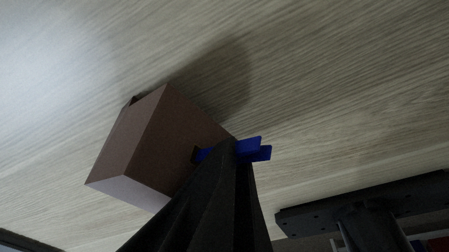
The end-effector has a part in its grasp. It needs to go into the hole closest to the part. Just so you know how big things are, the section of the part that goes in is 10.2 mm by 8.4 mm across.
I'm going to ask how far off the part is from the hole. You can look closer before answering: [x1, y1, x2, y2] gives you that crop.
[160, 100, 260, 200]
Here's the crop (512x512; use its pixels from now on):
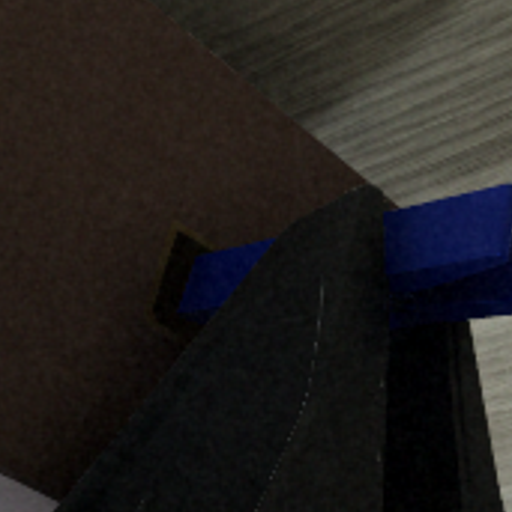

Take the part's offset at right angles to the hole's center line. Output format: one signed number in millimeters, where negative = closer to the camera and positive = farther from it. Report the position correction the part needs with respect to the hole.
2

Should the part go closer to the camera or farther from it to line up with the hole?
Farther

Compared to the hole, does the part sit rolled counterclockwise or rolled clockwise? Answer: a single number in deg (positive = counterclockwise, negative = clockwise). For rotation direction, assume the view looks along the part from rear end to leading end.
0

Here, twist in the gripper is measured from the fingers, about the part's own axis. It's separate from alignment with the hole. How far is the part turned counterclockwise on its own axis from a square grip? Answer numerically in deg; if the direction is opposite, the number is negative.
1

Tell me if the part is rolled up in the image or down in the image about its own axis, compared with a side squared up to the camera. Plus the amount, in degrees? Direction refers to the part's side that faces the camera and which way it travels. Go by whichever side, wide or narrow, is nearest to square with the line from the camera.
Up, 35°

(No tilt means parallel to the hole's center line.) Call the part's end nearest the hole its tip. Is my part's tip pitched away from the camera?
Yes.

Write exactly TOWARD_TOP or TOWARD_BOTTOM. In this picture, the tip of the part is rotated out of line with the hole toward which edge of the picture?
TOWARD_TOP
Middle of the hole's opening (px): (206, 298)
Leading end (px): (212, 303)
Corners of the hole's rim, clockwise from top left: (178, 226), (258, 281), (234, 370), (149, 317)
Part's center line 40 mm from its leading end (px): (496, 253)
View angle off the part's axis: 42°
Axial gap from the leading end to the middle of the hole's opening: 3 mm
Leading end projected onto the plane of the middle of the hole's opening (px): (196, 307)
